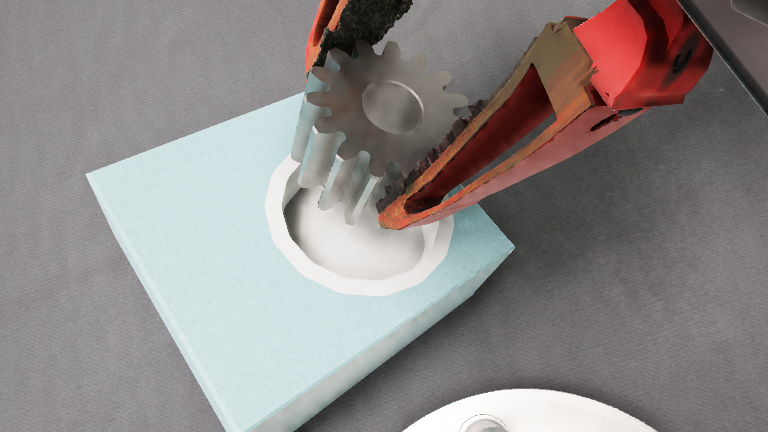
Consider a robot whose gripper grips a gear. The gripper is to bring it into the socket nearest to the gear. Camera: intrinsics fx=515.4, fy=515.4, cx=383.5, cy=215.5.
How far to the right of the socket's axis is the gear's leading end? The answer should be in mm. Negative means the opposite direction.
-2.9

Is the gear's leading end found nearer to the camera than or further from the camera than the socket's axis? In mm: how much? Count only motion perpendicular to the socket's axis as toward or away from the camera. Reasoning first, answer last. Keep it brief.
Leading end at (366, 161), socket at (362, 207)
Gap along the axis ≈ 8.3 mm
Pushed straight in, it lands at (361, 177)
Its miss has a component of 27.6 px further from the camera
Scale that way ≈ 2.83 px/mm
Offset = 27.6 / 2.83 = 9.8 mm
Final answer: further, 9.8 mm

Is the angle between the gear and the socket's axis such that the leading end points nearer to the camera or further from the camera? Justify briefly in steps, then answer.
If it were straight, the gear would be seen about 38° from end-on
It's seen about 35° from end-on
Its tail end leans 38 - 35 = 3° nearer to the camera, so its leading end points further from the camera
Final answer: further

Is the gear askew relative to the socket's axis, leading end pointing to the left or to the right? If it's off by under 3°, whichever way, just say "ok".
left
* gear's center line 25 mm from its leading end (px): (392, 106)
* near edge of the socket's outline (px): (341, 276)
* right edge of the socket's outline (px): (438, 231)
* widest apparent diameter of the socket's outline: 158 px
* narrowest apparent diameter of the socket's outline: 132 px
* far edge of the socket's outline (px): (381, 148)
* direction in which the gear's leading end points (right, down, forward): [-0.28, 0.43, 0.86]
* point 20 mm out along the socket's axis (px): (376, 165)
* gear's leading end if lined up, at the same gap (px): (368, 191)
